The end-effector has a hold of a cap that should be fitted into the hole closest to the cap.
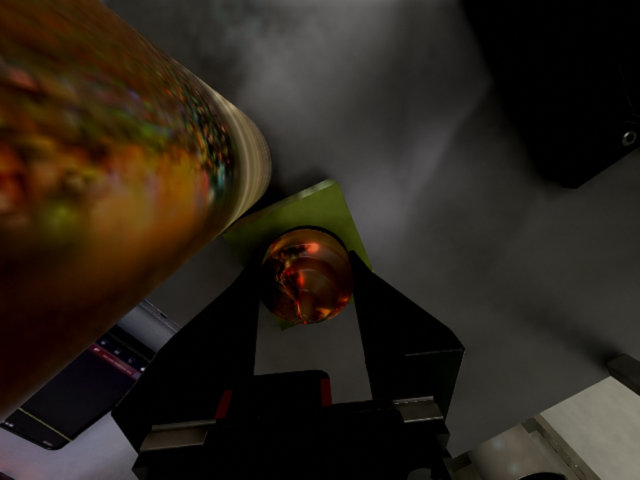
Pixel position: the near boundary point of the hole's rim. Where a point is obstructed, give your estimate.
(307, 225)

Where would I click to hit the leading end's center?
(306, 269)

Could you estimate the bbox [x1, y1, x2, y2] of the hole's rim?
[264, 225, 350, 303]

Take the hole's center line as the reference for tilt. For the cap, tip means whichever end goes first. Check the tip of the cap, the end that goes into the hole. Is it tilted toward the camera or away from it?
Toward the camera

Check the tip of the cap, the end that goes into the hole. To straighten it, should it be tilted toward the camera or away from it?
Away from it

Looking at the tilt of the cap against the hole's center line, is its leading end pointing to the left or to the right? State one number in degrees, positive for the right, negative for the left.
1

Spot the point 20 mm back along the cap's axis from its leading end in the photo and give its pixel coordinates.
(306, 286)

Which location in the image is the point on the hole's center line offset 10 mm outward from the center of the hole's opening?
(308, 273)

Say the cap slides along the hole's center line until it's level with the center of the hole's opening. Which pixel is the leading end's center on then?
(306, 266)

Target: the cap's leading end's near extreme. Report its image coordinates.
(305, 228)

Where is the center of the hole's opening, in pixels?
(308, 266)

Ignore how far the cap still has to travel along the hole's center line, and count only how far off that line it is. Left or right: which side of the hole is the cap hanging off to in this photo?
left
